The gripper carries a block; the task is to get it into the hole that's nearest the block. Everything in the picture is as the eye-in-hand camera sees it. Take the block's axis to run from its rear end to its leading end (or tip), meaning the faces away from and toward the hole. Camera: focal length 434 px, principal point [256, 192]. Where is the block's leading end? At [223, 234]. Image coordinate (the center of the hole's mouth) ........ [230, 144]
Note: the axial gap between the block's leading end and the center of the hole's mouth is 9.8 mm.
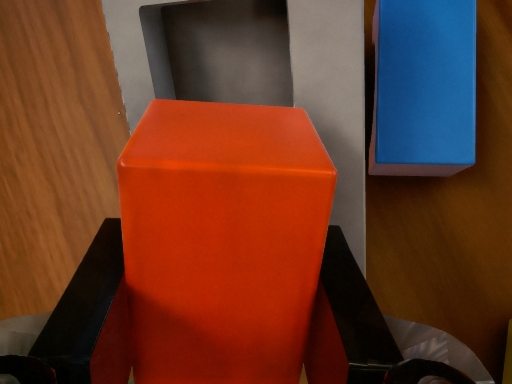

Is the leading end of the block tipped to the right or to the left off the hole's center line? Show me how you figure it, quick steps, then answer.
Leading end at [223, 234]
20 mm back along its center line: [220, 296]
If it were straight, that would be at [209, 289]
The difference has a component of 12.9 px to the right
At about 5.58 px/mm, that's 12.9 / 5.58 = 2.3 mm
Its rear end leans asin(2.3 / 20) = 7° that way, so its leading end points to the left
Answer: left

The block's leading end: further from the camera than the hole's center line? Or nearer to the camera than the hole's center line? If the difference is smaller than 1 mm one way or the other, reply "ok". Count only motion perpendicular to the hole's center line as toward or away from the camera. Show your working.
Leading end at [223, 234], hole at [230, 144]
Gap along the axis ≈ 9.8 mm
Pushed straight in, it lands at [227, 215]
Its miss has a component of 68.9 px further from the camera
Scale that way ≈ 3.96 px/mm
Offset = 68.9 / 3.96 = 17.4 mm
Answer: further

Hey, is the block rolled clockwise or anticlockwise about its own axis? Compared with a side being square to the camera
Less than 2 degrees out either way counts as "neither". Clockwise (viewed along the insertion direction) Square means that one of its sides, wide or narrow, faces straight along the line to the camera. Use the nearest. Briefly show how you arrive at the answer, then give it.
Across its leading end, its midline runs from [155, 232] to [288, 237]
Square to the camera, that would run from [155, 233] to [288, 236]
So it's rolled about 1° clockwise
Answer: neither

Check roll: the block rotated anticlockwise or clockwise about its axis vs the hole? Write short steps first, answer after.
Across its leading end, its midline runs from [155, 232] to [288, 237]
Matched to the hole, that would run from [157, 242] to [288, 227]
So it's rolled about 10° clockwise
Answer: clockwise

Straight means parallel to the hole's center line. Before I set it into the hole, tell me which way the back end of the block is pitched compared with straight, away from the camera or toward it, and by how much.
Away from the camera by 3°

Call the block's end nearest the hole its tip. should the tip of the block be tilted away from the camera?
yes
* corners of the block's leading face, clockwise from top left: [151, 97], [306, 106], [275, 335], [159, 333]
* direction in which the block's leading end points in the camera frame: [-0.05, -0.46, 0.89]
